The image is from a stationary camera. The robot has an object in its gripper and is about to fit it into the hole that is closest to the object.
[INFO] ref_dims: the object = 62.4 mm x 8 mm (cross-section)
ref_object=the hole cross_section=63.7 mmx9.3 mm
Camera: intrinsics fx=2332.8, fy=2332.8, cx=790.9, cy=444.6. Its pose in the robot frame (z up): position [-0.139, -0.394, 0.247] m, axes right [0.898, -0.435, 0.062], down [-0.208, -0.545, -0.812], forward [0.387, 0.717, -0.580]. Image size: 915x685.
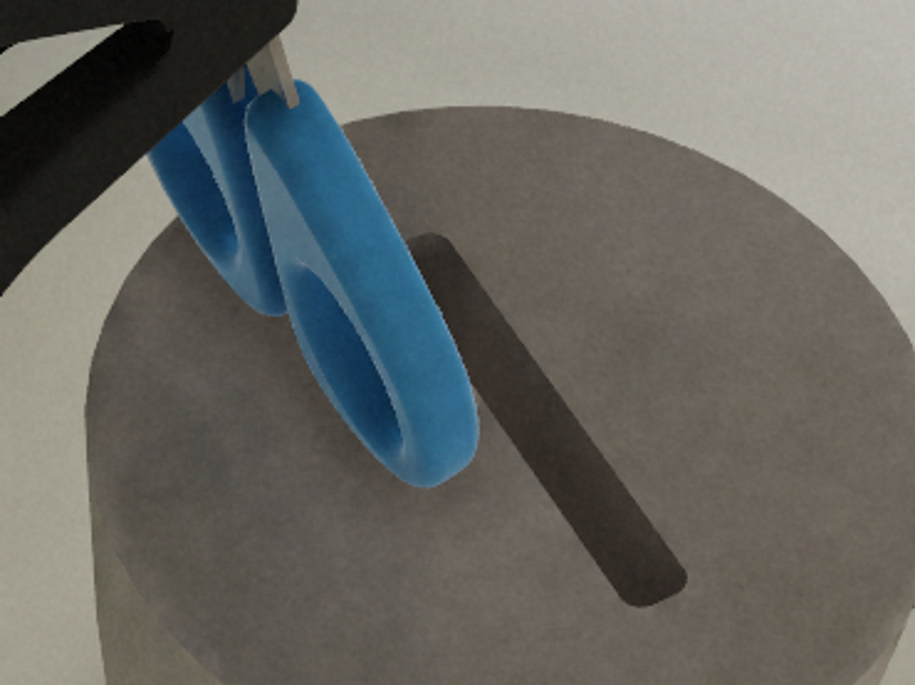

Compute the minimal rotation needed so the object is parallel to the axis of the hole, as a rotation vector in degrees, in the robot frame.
[-2, 11, 4]
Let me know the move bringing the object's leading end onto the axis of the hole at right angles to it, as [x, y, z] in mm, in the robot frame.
[25.7, -6.6, -2.2]
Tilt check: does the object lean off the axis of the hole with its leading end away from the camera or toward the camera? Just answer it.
Away
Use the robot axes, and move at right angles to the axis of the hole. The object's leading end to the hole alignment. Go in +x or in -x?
+x
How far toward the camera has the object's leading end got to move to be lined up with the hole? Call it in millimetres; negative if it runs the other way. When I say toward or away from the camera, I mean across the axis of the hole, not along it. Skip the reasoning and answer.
-4.1
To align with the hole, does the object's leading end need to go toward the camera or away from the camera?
Away
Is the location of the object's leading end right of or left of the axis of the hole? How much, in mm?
Left, 26.3 mm
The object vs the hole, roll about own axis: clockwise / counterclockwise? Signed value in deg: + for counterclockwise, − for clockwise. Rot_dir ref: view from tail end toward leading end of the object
+6
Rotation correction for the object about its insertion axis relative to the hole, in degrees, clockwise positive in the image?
+6
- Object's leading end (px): (321, 350)
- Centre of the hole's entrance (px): (531, 411)
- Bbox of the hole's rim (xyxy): [386, 234, 686, 605]
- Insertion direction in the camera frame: [-0.20, 0.59, 0.78]
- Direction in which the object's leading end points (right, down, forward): [-0.03, 0.51, 0.86]
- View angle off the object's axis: 34°
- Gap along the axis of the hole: 11.8 mm
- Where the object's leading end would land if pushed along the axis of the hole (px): (317, 410)
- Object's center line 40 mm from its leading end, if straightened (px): (337, 117)
